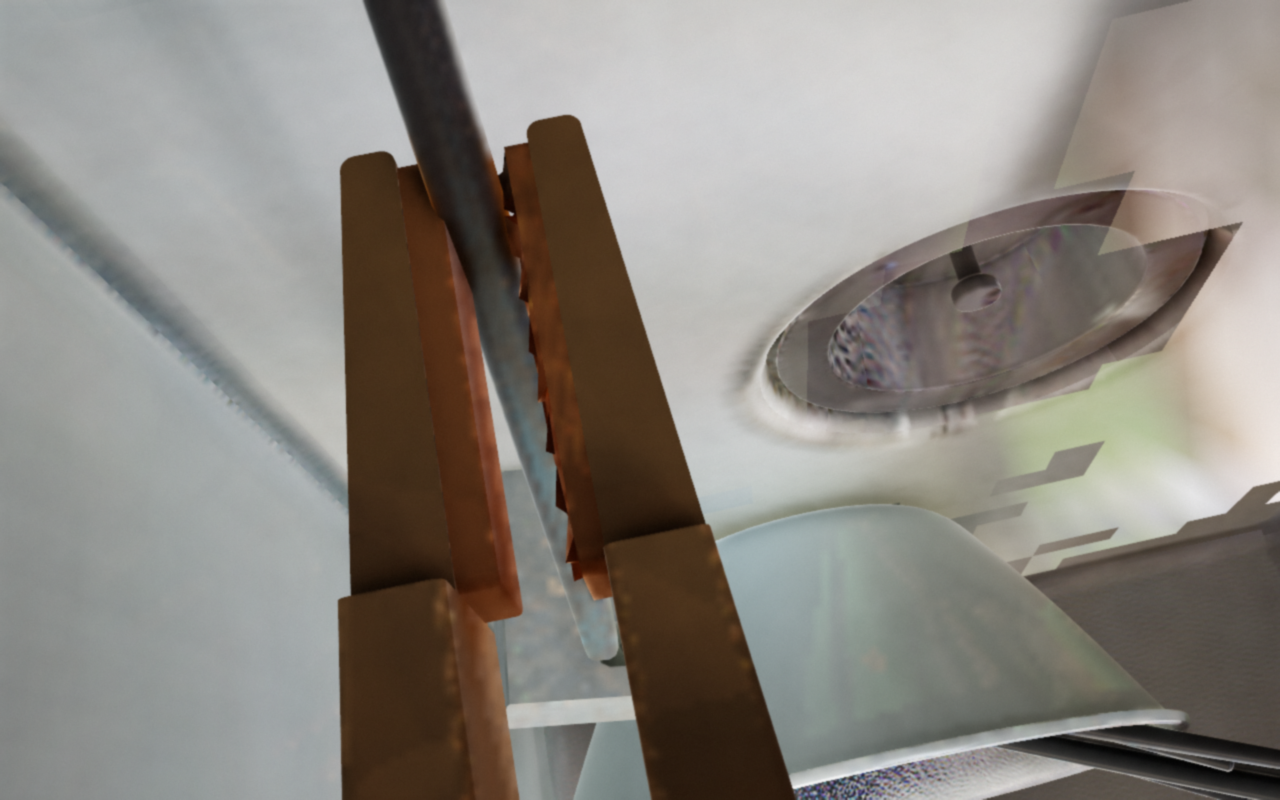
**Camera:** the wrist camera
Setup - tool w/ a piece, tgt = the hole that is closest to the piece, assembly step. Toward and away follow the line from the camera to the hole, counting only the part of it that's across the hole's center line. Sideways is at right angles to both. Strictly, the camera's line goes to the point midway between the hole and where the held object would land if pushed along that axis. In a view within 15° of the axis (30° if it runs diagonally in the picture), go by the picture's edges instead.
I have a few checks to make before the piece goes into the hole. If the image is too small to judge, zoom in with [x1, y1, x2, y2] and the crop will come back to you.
[470, 540, 670, 740]
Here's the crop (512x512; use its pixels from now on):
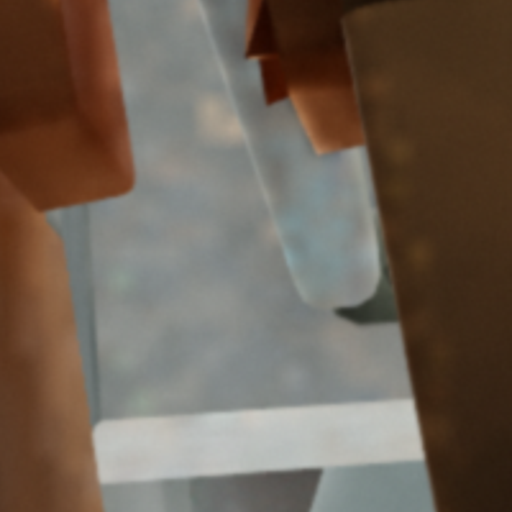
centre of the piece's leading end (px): (336, 262)
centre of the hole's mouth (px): (376, 265)
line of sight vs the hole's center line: 18°
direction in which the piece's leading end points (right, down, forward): [0.03, 0.37, 0.93]
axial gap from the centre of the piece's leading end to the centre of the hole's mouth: 22.2 mm
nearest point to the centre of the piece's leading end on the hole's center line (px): (415, 196)
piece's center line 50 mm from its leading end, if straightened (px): (435, 75)
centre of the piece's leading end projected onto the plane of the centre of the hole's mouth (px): (302, 327)

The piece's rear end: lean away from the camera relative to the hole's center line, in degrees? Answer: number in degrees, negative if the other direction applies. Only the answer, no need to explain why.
-10

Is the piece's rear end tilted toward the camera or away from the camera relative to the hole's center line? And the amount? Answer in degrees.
toward, 10°

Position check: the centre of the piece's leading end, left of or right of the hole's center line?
left

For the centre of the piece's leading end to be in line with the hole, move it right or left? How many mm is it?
right, 3.2 mm

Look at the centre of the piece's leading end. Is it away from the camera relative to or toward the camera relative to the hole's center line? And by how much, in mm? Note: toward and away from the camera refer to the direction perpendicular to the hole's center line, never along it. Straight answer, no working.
toward, 8.7 mm

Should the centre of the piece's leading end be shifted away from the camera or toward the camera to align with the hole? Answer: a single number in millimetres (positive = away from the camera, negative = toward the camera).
+8.7

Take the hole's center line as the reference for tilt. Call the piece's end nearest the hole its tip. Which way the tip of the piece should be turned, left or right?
It should be turned to the left.

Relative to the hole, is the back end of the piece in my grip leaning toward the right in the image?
No
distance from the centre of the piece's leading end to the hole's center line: 9.2 mm
